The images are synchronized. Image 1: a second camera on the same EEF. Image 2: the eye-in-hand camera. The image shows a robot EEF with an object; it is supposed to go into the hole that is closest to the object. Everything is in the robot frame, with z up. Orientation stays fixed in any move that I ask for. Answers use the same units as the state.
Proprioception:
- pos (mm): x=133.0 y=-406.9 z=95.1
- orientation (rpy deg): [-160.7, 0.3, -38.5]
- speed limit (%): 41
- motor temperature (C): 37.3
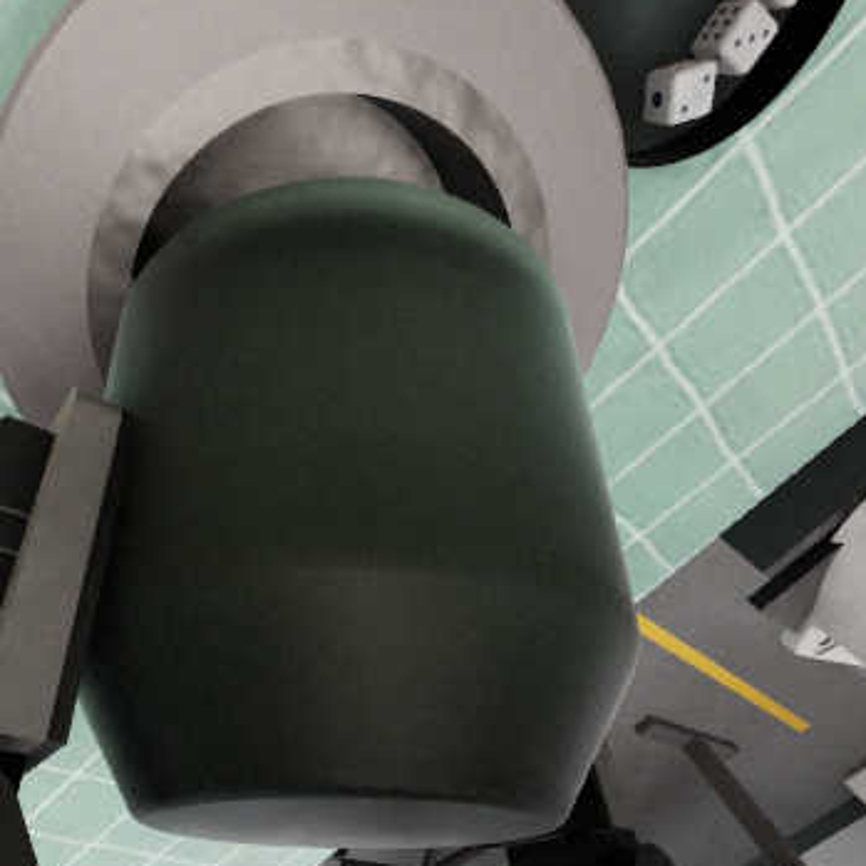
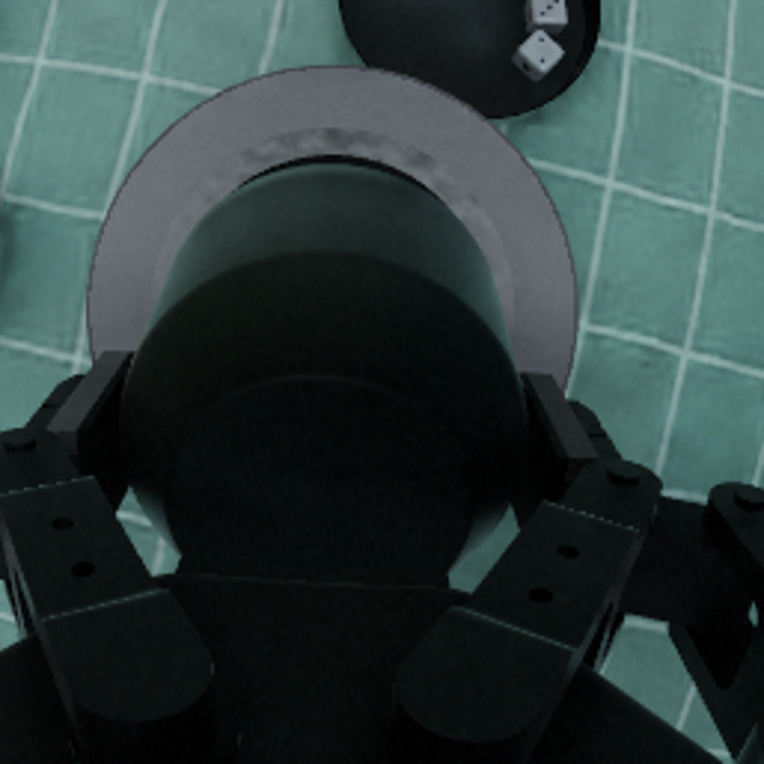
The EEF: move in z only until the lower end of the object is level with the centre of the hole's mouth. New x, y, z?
x=133.0 y=-406.9 z=76.4
